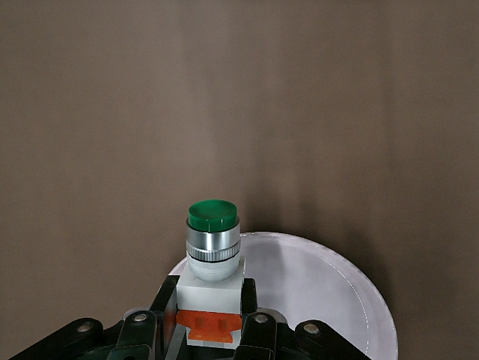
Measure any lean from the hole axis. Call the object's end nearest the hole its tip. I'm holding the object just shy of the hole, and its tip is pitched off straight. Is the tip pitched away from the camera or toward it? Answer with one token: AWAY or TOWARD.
AWAY

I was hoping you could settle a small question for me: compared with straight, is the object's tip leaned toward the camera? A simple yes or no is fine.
No

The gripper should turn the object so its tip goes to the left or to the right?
So the tip goes to the right.

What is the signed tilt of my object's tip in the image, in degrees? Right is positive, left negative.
-7°

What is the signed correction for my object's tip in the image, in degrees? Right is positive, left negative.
7°

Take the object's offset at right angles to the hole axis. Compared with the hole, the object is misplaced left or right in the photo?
Right

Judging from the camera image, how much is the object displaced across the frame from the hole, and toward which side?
4.1 mm toward the right

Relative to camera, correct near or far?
Far

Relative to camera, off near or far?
Near

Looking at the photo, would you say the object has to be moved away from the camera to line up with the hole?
Yes

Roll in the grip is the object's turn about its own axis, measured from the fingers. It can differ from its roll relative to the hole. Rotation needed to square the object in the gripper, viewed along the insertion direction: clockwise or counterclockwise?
Counterclockwise

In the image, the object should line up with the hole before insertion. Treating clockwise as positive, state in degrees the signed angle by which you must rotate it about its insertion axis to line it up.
-3°

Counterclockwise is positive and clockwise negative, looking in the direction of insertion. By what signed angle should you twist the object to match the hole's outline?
+3°

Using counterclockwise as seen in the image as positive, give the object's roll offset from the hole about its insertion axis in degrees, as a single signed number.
-3
